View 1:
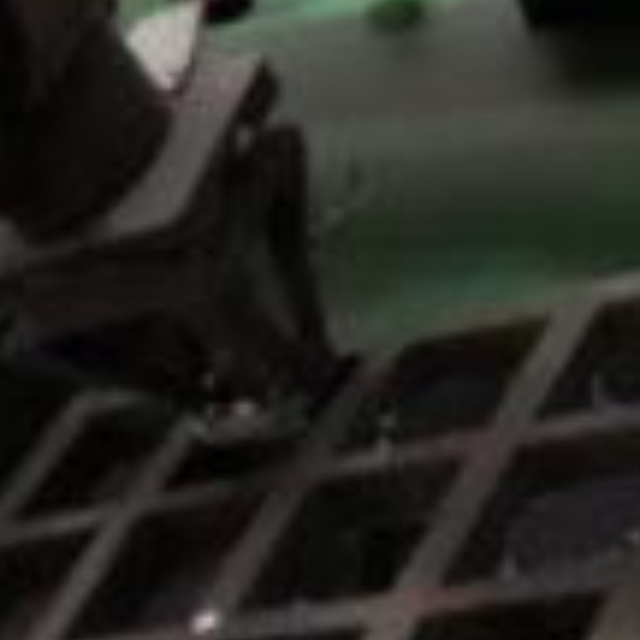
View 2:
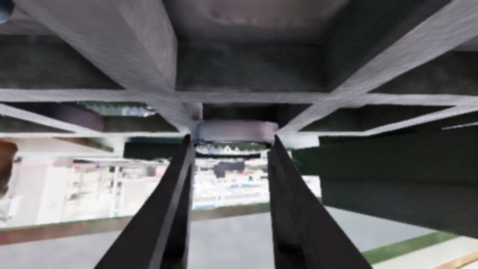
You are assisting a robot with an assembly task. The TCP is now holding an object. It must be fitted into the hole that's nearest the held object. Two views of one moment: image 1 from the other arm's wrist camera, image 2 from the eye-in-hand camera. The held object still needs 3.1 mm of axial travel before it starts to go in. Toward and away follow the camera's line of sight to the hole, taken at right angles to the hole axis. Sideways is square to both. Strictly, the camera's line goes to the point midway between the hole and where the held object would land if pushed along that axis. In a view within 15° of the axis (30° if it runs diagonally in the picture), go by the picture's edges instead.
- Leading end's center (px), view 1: (275, 407)
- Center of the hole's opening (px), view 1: (262, 420)
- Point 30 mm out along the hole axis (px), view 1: (223, 343)
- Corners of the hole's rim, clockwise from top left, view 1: (235, 380), (371, 349), (292, 465), (154, 495)
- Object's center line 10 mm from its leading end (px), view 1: (261, 383)
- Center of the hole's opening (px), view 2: (243, 121)
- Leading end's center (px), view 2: (231, 126)
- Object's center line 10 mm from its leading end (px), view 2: (232, 142)
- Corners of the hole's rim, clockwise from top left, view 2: (179, 102), (314, 102), (277, 131), (202, 132)
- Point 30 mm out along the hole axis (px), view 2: (244, 172)
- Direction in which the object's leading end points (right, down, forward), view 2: [-0.02, -0.96, 0.27]
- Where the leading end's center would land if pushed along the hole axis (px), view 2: (231, 121)
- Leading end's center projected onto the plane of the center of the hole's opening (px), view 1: (279, 415)
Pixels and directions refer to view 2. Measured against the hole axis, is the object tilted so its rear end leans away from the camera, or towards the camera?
Towards
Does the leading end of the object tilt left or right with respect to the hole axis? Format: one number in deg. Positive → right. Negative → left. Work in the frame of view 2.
0
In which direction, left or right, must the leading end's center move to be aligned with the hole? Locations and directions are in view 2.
Right
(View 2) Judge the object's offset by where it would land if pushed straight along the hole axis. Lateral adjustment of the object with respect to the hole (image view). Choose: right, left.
Right
